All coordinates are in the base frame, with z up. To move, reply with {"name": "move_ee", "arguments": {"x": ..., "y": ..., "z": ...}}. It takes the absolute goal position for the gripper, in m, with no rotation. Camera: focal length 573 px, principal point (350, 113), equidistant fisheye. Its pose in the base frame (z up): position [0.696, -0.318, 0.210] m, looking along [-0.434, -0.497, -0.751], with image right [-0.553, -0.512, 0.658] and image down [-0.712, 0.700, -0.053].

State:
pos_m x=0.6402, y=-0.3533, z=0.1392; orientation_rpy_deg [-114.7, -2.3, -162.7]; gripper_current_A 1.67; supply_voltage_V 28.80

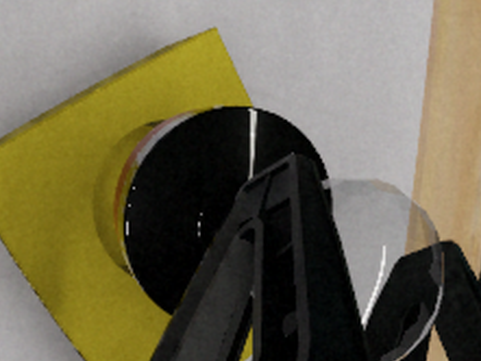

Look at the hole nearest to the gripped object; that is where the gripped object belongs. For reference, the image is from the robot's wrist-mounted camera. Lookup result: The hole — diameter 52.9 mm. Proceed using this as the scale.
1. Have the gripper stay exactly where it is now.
{"name": "move_ee", "arguments": {"x": 0.6402, "y": -0.3533, "z": 0.1392}}
